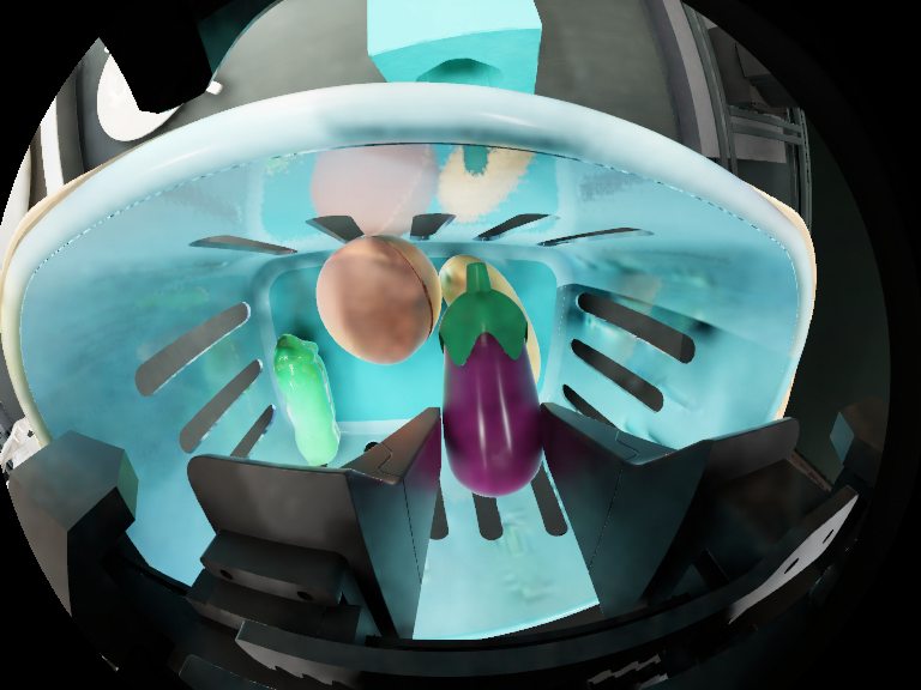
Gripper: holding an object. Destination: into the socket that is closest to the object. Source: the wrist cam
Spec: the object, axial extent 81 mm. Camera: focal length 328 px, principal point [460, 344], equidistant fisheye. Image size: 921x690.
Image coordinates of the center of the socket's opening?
[459, 83]

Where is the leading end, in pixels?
[475, 262]

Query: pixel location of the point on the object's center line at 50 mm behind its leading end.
[491, 415]

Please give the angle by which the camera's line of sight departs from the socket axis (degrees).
56°

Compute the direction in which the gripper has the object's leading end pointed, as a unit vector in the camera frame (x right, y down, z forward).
[-0.12, -0.97, -0.21]

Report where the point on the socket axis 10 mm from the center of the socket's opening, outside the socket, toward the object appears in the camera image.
[462, 106]

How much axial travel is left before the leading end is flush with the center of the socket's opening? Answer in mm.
64 mm

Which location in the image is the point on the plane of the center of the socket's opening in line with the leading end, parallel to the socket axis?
[451, 81]

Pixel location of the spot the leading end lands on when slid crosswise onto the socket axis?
[483, 261]

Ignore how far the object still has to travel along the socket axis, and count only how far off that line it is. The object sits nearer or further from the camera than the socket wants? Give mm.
Nearer, 2 mm.

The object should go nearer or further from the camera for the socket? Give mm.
Further, 2 mm.

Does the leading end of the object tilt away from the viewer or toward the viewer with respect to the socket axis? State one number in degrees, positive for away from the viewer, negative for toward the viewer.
-1
